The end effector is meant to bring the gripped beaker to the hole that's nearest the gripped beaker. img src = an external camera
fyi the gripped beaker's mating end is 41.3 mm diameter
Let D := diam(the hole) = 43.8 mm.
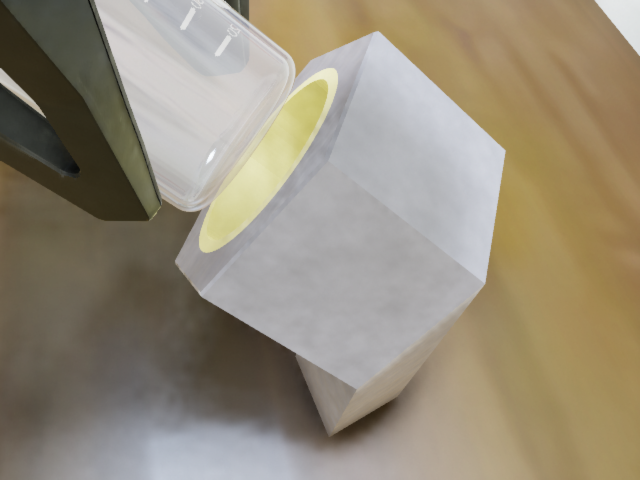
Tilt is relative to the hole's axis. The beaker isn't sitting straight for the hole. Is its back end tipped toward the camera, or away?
Away
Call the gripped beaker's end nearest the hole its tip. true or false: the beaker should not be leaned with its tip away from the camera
false
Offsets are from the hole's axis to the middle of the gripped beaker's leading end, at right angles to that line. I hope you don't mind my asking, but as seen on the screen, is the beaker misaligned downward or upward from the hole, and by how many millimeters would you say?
Upward, 1 mm
